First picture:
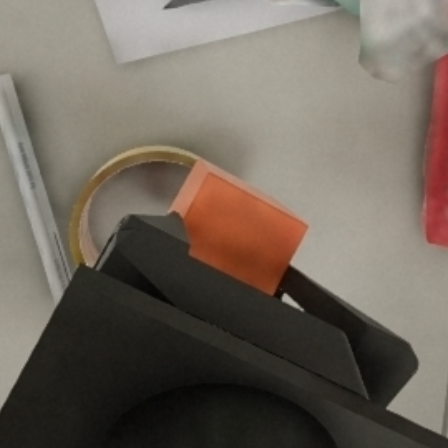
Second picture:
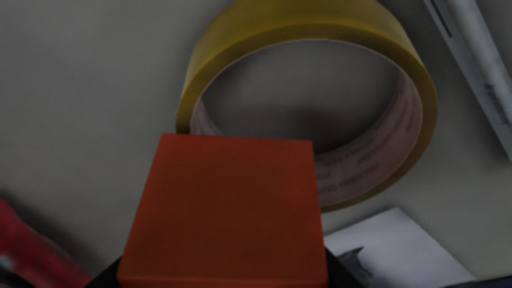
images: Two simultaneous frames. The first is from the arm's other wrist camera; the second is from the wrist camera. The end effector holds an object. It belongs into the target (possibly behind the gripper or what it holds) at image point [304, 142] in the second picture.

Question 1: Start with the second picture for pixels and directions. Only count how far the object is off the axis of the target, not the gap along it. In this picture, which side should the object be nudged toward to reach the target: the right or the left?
It should be nudged toward the right.

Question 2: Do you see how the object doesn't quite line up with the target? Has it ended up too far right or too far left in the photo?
It's ended up too far left.

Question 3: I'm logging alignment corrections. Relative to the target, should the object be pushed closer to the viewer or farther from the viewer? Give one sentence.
It should be pushed closer to the viewer.

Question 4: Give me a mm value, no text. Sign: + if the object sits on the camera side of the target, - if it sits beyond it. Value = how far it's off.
-16
